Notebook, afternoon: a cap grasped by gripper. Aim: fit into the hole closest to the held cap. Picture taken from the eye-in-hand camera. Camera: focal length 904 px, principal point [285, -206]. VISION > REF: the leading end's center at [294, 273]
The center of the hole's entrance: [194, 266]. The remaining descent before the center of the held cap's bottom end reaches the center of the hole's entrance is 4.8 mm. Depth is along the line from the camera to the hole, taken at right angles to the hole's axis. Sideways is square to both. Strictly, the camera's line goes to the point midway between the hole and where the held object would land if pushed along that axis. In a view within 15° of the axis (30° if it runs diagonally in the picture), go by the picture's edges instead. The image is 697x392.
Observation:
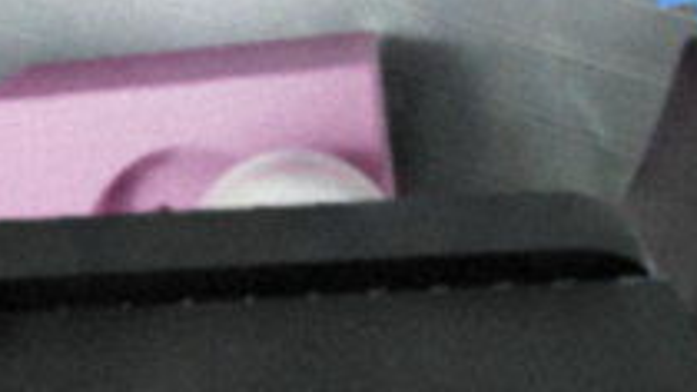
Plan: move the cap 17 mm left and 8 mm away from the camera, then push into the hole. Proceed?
Not yet. Tilt the cap's tail end 3° left and 12° away from the camera, pivoting on its leading end. Then make that move, and guide it straight in.
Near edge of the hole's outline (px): [234, 153]
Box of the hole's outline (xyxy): [80, 145, 311, 390]
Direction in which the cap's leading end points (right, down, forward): [-0.01, 0.26, 0.97]
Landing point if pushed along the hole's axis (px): [296, 261]
